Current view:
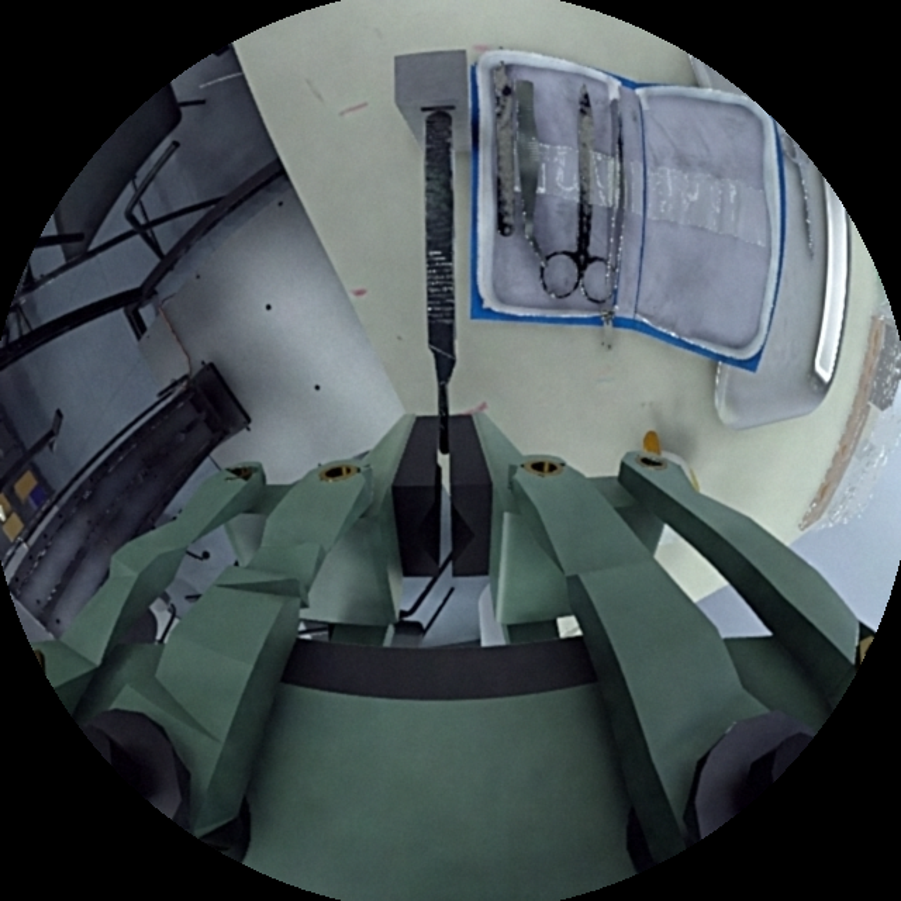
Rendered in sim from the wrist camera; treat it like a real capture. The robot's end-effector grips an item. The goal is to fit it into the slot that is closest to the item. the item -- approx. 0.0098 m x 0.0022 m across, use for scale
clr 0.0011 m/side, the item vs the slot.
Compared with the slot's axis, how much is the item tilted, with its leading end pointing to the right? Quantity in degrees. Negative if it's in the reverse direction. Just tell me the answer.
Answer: 1

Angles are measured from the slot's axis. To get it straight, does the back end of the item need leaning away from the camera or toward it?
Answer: Away from the camera

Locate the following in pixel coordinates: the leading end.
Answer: (438, 112)

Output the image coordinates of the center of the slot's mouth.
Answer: (437, 108)

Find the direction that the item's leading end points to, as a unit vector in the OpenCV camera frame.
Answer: [-0.02, -0.96, -0.28]

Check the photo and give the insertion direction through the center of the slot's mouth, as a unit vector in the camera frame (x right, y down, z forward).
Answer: [-0.03, -0.83, -0.56]

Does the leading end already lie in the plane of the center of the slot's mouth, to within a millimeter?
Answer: yes

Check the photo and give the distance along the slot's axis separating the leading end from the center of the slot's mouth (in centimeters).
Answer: 0.07

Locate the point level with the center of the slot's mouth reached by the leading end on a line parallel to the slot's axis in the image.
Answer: (438, 111)
